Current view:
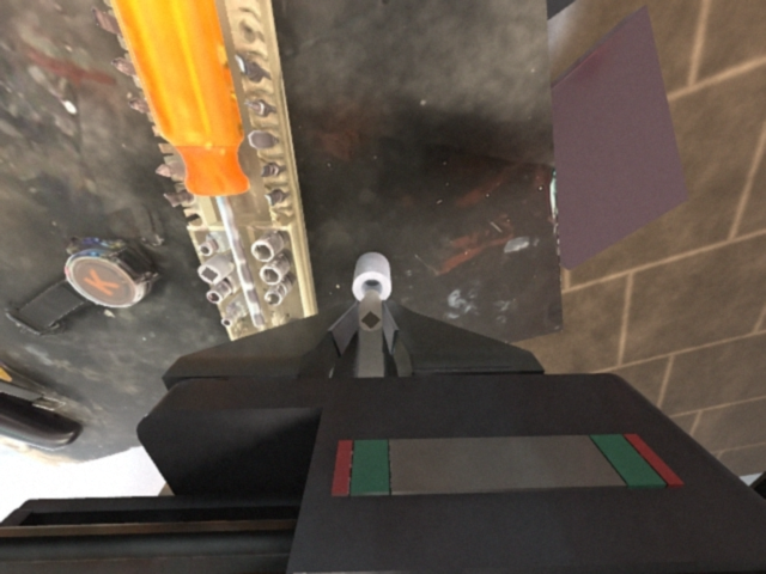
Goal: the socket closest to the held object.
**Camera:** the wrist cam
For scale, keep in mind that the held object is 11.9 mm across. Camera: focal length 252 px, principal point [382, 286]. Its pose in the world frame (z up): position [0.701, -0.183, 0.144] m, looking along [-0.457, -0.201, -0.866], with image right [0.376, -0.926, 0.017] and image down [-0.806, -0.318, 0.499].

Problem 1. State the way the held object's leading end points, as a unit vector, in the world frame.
[-0.12, -0.04, -0.99]

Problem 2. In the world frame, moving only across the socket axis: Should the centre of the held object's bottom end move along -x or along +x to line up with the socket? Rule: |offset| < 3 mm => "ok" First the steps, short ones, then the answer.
Move right ≈ -0.3 mm, along [0.32, -0.95, 0.00]
Move farther from the camera ≈ 6.0 mm, along [-0.95, -0.32, 0.00]
x: -0.3 × 0.32 + 6.0 × -0.95 = -5.8 mm
Answer: -x

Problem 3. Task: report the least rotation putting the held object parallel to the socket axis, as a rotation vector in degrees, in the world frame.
[2, -7, 0]

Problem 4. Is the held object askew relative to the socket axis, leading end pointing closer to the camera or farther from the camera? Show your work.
Leading end at [371, 296]
20 mm back along its center line: [371, 314]
If it were straight, that would be at [371, 319]
The difference has a component of 4.4 px closer to the camera
At about 1.74 px/mm, that's 4.4 / 1.74 = 2.5 mm
Its back end leans asin(2.5 / 20) = 7° that way, so its leading end points farther from the camera
Answer: farther

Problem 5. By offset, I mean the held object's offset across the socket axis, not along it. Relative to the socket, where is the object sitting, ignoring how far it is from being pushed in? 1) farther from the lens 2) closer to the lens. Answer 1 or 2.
2

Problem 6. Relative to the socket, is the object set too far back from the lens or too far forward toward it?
Too far forward toward the lens, 6.0 mm.

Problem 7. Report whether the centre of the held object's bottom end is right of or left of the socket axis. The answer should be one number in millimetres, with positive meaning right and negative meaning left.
0.3
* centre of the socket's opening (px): [371, 288]
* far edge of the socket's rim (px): [371, 298]
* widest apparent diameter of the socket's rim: 22 px
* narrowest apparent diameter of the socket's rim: 19 px
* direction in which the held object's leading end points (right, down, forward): [-0.02, -0.39, 0.92]
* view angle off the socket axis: 30°
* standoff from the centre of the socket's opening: 18.1 mm
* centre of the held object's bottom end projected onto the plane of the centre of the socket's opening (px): [372, 280]
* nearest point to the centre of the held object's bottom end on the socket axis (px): [371, 305]
